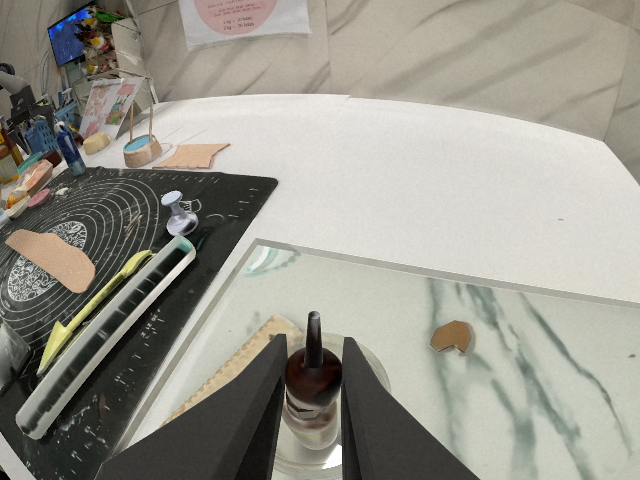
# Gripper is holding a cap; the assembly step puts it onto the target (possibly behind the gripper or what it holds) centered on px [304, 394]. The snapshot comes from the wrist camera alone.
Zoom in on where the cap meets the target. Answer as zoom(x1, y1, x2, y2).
zoom(270, 290, 410, 430)
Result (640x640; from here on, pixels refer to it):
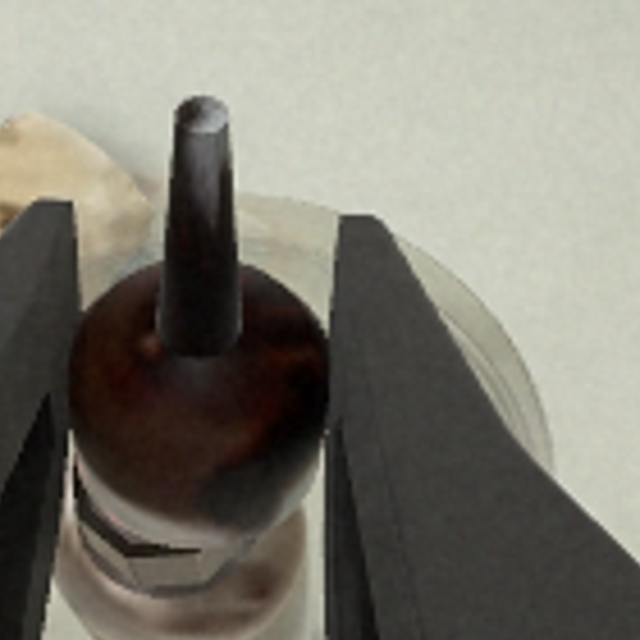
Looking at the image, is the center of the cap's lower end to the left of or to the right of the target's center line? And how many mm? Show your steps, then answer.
Leading end at (197, 449), target at (157, 478)
Gap along the axis ≈ 6.9 mm
Pushed straight on, it lands at (204, 475)
Its miss has a component of 45.8 px to the right
Scale that way ≈ 11.41 px/mm
Offset = 45.8 / 11.41 = 4.0 mm
=> 4.0 mm right
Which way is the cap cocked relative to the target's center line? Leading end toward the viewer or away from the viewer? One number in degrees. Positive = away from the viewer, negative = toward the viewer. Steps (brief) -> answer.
If it were straight, the cap would be seen about 20° from end-on
It's seen about 29° from end-on
Its top leans 29 - 20 = 9° away from the viewer, so its leading end points toward the viewer
=> -9
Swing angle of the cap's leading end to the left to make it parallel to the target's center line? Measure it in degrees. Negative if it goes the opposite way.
-7
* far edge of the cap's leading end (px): (165, 354)
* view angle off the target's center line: 19°
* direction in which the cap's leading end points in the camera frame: [-0.02, 0.83, 0.55]
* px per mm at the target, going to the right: 11.4
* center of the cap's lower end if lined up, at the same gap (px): (148, 453)
